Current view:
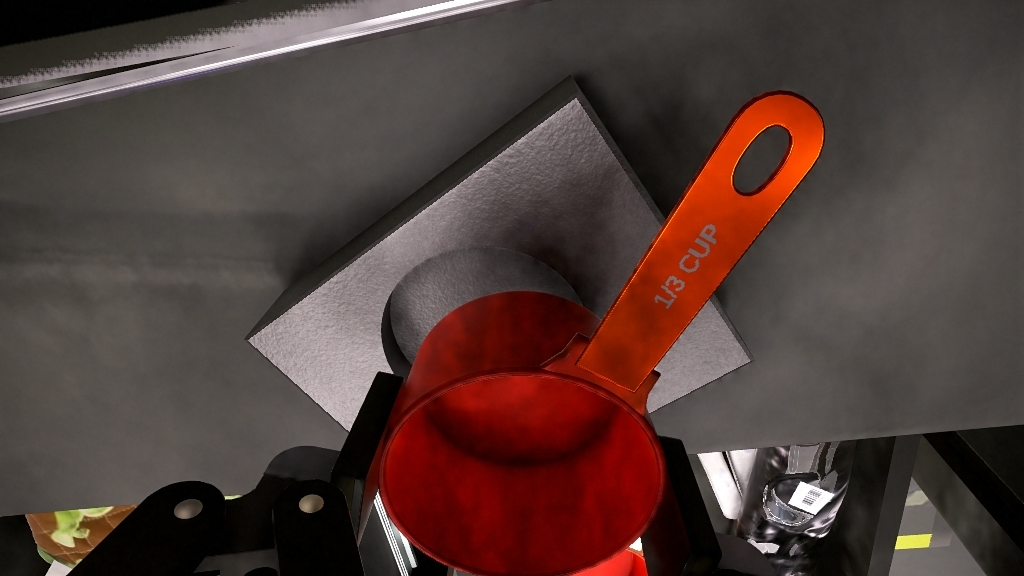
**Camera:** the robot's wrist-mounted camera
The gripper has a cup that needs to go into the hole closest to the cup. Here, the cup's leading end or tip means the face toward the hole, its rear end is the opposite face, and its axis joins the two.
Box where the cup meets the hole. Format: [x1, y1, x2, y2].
[220, 16, 780, 576]
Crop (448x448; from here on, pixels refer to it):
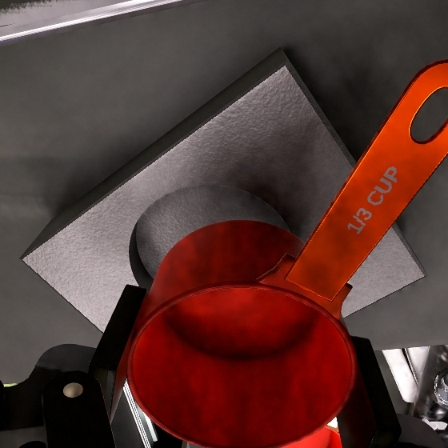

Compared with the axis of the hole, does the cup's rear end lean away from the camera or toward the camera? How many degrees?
0 degrees

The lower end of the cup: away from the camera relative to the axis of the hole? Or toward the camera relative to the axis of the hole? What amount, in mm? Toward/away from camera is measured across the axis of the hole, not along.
Away, 2.2 mm

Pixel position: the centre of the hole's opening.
(212, 260)

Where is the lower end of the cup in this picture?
(240, 292)

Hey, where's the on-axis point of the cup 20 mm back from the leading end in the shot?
(240, 330)

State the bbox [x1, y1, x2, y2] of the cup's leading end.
[156, 217, 325, 355]

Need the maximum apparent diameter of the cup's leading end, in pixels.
168 px

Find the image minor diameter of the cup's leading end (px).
137 px

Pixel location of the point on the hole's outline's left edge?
(128, 254)

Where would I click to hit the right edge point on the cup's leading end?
(324, 298)

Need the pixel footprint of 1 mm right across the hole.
2.6

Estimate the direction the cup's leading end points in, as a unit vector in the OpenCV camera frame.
[0.01, -0.46, 0.89]

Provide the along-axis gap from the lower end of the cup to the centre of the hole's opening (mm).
15.6 mm

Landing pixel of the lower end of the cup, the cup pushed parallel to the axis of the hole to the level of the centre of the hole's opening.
(241, 267)

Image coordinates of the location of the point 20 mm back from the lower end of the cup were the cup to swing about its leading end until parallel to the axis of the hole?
(239, 330)
